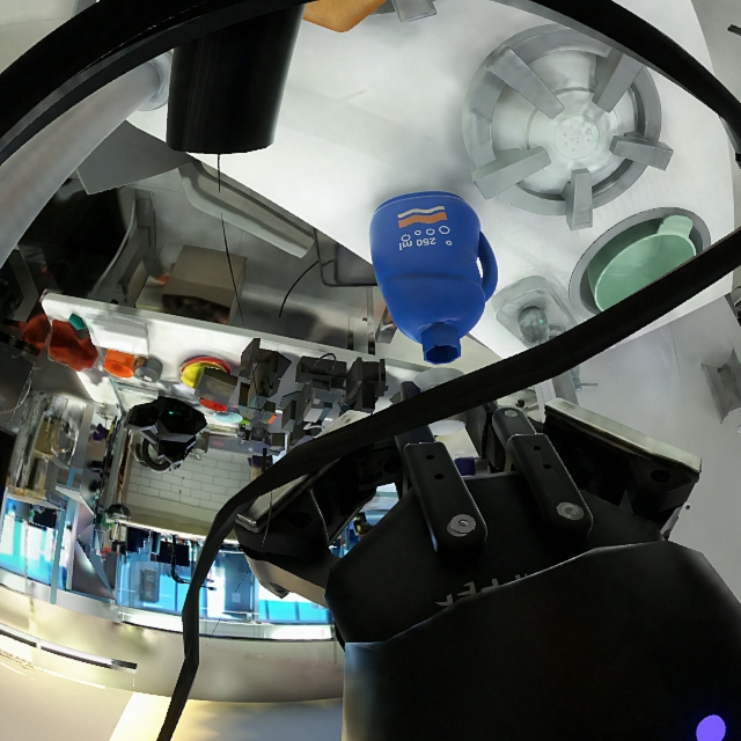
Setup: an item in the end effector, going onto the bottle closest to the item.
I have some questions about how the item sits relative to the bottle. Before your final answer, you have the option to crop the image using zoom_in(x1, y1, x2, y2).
zoom_in(350, 280, 510, 440)
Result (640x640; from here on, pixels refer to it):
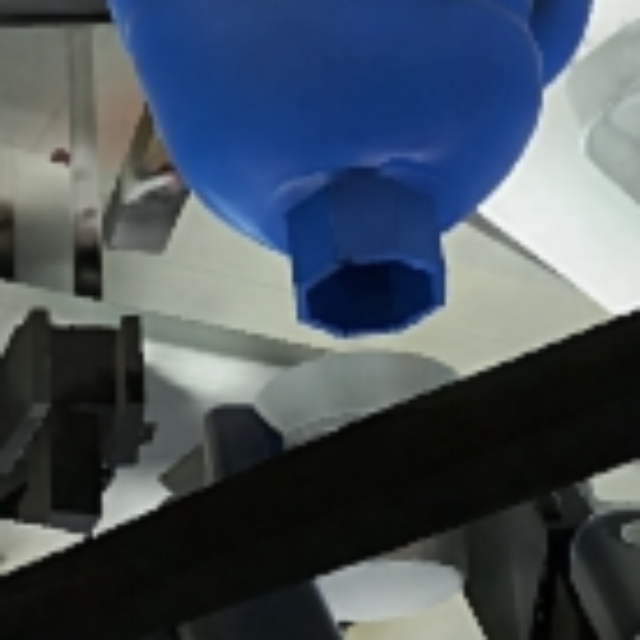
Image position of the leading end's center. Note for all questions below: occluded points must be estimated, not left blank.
(360, 400)
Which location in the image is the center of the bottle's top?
(371, 297)
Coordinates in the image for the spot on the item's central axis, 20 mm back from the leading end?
(379, 563)
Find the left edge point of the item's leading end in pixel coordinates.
(251, 415)
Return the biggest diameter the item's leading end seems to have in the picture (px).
216 px
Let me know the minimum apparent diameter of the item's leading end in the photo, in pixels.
101 px
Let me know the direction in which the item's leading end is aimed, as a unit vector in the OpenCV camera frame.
[-0.02, -0.87, 0.49]
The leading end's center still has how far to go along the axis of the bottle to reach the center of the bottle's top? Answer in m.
0.0161 m
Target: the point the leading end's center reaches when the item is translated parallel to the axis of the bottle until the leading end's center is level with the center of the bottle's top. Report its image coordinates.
(344, 282)
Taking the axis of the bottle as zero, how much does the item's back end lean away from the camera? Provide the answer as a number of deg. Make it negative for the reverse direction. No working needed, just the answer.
0
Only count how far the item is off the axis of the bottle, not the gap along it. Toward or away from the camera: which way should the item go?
Away from the camera
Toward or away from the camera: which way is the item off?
Toward the camera
